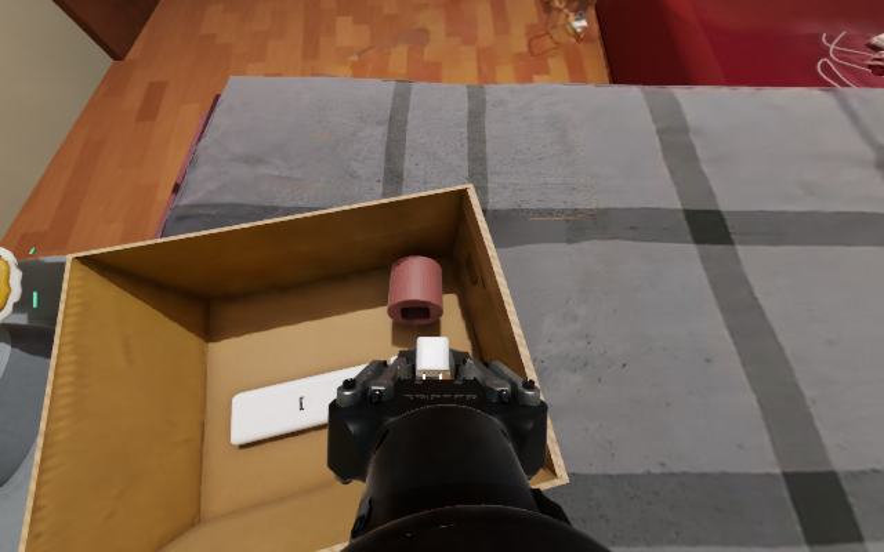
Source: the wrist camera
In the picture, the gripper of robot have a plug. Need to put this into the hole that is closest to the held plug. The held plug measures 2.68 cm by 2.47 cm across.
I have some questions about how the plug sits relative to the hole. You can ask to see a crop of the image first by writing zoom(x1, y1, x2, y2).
zoom(390, 260, 530, 400)
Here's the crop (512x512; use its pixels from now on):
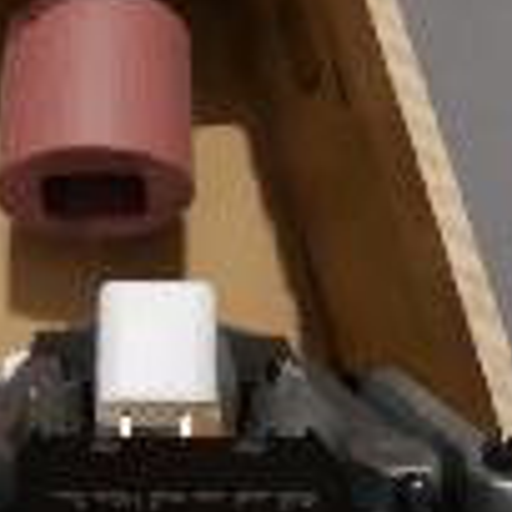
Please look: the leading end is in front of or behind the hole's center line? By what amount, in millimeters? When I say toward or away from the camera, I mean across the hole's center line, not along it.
Can't tell exactly from this view: probably between 14.0 mm in front and 1.0 mm in front. A closer look or another angle would help.
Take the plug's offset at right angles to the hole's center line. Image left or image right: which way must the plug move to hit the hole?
Image left
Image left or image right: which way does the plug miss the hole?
Image right
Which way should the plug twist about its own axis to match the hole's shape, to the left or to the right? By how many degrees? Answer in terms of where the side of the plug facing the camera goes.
4 degrees left
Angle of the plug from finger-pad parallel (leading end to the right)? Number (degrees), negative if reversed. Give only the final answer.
0
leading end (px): [155, 295]
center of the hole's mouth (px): [94, 196]
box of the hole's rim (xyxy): [35, 171, 149, 219]
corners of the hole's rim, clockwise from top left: [35, 175], [146, 171], [149, 216], [46, 219]
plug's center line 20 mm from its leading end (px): [155, 380]
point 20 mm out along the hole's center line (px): [92, 267]
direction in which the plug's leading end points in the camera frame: [-0.01, -0.84, 0.55]
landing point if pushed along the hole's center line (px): [153, 176]
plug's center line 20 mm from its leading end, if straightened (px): [157, 379]
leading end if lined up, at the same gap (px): [91, 313]
